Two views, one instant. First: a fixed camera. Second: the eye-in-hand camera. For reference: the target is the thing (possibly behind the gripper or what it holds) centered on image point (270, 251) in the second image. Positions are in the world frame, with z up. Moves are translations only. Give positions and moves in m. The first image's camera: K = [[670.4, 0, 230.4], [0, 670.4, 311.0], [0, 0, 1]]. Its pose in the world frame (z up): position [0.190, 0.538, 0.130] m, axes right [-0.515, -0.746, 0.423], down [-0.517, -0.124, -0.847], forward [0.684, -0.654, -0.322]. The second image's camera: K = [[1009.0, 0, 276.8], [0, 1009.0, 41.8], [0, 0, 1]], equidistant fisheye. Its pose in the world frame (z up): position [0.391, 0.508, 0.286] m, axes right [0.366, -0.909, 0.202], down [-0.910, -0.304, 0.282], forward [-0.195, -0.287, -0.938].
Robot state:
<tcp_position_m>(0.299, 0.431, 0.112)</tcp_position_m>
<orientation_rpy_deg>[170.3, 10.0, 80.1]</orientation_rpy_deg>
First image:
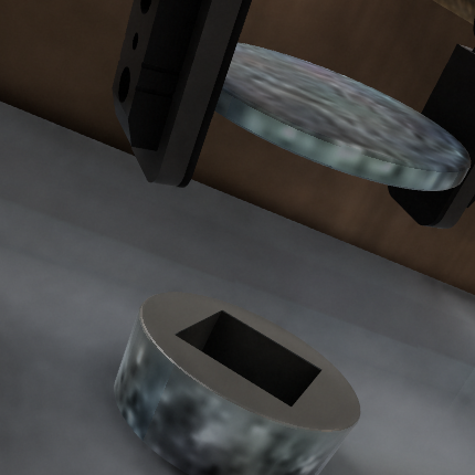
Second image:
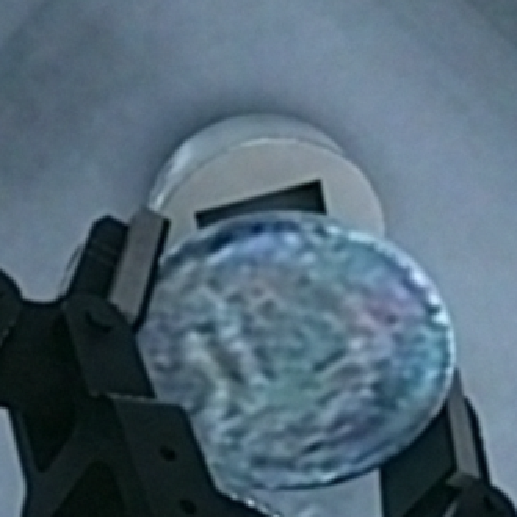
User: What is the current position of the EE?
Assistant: (0.299, 0.431, 0.112)
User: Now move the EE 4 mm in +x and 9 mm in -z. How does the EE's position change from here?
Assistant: (0.004, 0.000, -0.009)
